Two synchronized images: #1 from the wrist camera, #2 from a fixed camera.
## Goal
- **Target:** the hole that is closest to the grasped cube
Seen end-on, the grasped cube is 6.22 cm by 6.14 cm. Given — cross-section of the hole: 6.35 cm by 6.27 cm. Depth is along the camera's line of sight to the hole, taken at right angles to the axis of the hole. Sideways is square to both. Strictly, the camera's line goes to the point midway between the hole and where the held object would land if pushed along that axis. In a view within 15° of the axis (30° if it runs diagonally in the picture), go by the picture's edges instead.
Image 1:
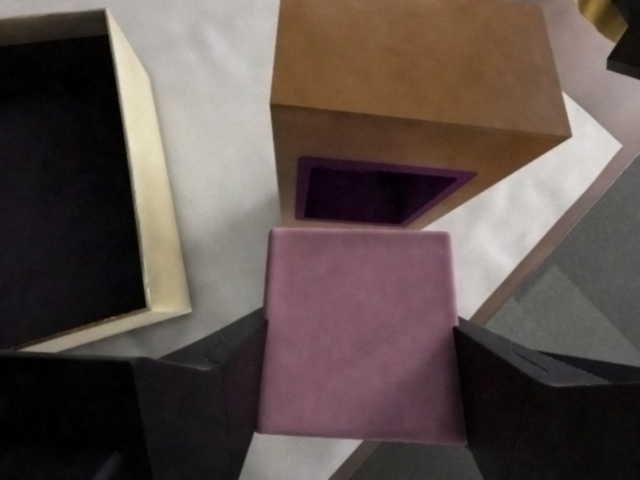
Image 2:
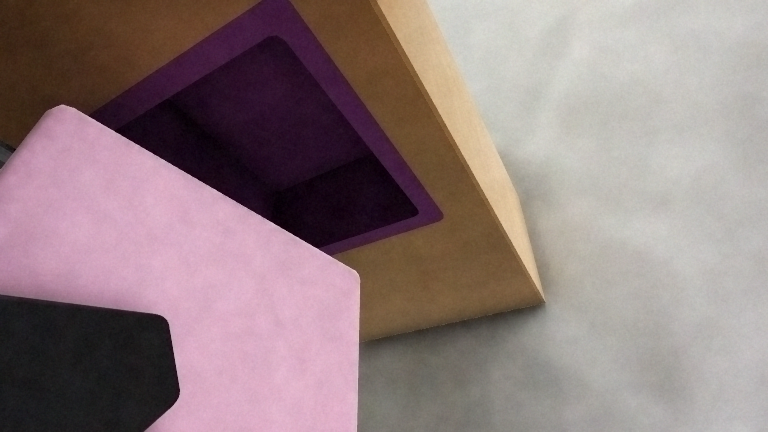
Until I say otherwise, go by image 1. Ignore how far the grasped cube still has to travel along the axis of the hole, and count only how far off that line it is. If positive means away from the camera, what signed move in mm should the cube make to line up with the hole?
+15.7 mm
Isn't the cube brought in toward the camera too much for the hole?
Yes
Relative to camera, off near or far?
Near
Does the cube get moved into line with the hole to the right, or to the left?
right
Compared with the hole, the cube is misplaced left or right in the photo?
Left
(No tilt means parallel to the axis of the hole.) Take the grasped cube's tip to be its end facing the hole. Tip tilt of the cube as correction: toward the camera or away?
As correction, the tip should be tilted 1.8° away from the camera.
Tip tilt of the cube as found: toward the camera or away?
As found, the tip is tilted 1.8° toward the camera.
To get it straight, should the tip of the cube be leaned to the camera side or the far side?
Lean it 1.8° to the far side.
